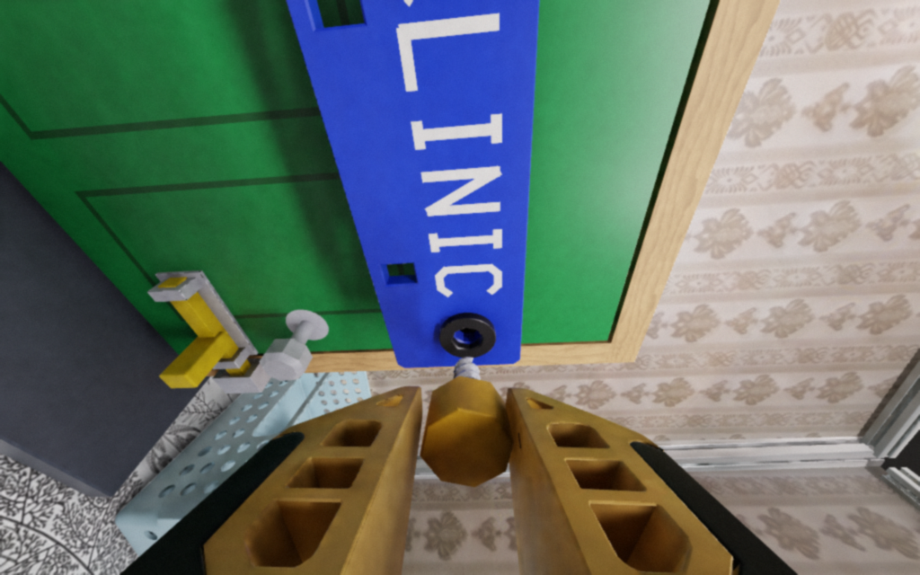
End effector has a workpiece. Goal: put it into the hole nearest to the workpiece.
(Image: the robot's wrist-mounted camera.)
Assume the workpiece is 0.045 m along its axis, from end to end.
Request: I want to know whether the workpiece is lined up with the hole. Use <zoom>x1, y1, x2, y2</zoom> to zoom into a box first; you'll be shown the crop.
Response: <zoom>380, 330, 600, 550</zoom>
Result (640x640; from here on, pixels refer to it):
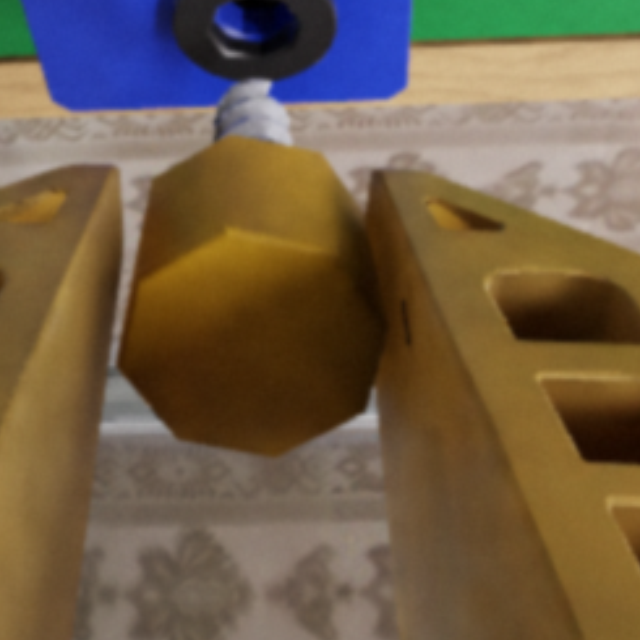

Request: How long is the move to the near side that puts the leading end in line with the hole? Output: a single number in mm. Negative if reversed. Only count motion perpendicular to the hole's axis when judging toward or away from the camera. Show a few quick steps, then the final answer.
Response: Leading end at (251, 107), hole at (254, 29)
Gap along the axis ≈ 9.3 mm
Pushed straight in, it lands at (251, 57)
Its miss has a component of 28.0 px to the far side
Scale that way ≈ 4.72 px/mm
Offset = 28.0 / 4.72 = 5.9 mm
Final answer: 5.9

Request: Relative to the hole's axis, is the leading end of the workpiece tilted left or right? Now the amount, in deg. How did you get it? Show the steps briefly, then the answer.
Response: Leading end at (251, 107)
30 mm back along its center line: (251, 246)
If it were straight, that would be at (251, 318)
The difference has a component of 0.5 px right
At about 9.03 px/mm, that's 0.5 / 9.03 = 0.1 mm
Its back end leans asin(0.1 / 30) = 0° that way
Final answer: 0 degrees

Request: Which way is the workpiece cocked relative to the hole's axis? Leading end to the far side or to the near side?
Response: far side

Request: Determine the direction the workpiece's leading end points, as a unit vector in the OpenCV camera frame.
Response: [0.02, -0.25, 0.97]

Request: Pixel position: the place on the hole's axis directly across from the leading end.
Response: (254, 78)
